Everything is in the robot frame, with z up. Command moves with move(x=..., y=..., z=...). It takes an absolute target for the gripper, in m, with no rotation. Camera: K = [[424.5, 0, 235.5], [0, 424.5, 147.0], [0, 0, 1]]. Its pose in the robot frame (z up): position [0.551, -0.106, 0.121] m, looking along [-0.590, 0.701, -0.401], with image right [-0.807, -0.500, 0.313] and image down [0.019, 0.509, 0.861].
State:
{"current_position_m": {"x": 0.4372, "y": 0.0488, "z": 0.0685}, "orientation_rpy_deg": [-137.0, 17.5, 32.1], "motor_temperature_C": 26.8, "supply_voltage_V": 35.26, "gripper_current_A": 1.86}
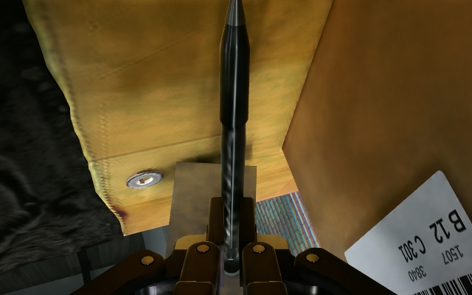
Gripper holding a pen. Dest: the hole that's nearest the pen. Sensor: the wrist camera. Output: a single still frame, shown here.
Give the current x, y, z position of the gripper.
{"x": 0.4372, "y": 0.0488, "z": 0.0685}
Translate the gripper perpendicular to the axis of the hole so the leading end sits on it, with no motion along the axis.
move(x=0.4382, y=0.0494, z=0.0725)
